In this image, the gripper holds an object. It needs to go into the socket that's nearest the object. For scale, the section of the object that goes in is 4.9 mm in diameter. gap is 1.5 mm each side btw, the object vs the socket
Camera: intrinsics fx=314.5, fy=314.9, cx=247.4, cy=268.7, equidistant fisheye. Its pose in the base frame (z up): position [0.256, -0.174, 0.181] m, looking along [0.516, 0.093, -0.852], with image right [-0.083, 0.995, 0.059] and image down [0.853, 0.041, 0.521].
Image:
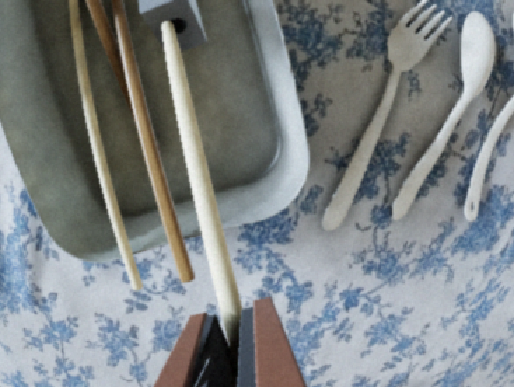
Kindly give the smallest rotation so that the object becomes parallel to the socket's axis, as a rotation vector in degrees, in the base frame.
[0, 0, 0]

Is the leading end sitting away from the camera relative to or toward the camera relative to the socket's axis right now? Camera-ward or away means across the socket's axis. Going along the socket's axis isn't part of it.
toward

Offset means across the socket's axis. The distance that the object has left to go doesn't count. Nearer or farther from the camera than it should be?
nearer

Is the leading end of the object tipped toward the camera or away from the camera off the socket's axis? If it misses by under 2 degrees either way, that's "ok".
ok

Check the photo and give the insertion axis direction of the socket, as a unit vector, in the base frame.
[-0.79, -0.27, -0.55]

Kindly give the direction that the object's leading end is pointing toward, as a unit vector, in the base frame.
[-0.79, -0.28, -0.55]

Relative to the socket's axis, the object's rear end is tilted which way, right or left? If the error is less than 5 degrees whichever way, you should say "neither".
neither

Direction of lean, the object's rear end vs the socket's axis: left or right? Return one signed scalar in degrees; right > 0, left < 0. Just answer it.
0

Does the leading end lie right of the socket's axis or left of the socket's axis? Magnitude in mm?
left, 2.8 mm

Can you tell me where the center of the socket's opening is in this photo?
(176, 26)

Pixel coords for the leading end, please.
(167, 23)

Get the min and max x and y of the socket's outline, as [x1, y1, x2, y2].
[164, 18, 187, 34]

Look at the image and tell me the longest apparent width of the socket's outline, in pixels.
23 px

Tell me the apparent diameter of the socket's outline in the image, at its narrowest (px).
15 px

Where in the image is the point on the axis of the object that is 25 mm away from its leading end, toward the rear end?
(177, 73)

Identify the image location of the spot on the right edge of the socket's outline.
(187, 24)

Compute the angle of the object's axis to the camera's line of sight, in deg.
41 degrees

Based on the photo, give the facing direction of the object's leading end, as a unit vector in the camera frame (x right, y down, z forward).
[-0.24, -0.97, 0.04]

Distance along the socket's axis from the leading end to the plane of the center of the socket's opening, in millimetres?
1.0 mm

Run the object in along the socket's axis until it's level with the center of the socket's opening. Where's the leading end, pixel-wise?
(166, 22)

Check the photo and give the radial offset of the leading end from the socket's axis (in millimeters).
4.3 mm
